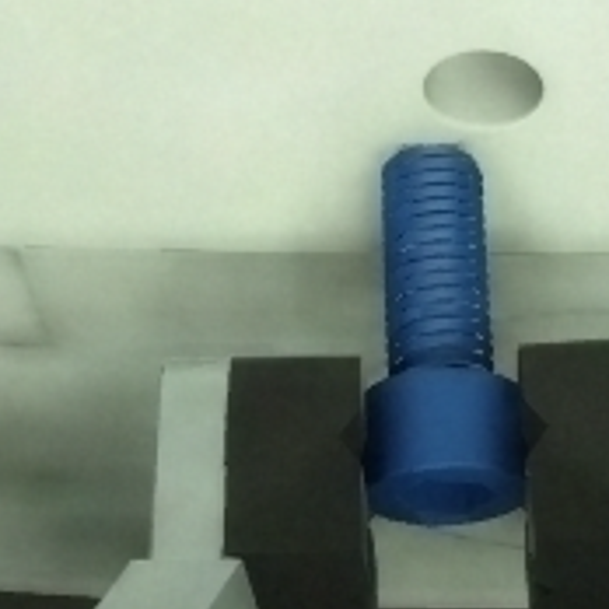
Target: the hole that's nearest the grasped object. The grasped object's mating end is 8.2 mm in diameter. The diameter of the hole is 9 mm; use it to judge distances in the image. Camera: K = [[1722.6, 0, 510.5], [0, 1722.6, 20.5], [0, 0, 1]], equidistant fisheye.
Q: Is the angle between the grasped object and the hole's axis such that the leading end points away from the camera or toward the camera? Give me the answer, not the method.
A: Toward
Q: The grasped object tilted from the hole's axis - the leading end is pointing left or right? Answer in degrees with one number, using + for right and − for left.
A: -4
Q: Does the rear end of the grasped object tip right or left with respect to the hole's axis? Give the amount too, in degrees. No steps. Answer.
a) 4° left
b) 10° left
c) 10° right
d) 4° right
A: d
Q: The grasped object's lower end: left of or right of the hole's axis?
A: Left
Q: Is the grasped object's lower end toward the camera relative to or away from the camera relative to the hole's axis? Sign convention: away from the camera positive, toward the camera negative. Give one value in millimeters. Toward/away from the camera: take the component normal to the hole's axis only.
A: 8.7
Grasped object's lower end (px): (431, 170)
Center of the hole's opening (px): (483, 92)
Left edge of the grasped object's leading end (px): (380, 172)
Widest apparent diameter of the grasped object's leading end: 101 px
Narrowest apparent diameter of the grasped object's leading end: 52 px
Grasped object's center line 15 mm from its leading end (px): (441, 338)
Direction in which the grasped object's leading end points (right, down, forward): [-0.07, -0.81, 0.59]
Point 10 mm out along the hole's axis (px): (481, 196)
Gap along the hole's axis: 1.1 mm
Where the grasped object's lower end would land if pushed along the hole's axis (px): (432, 159)
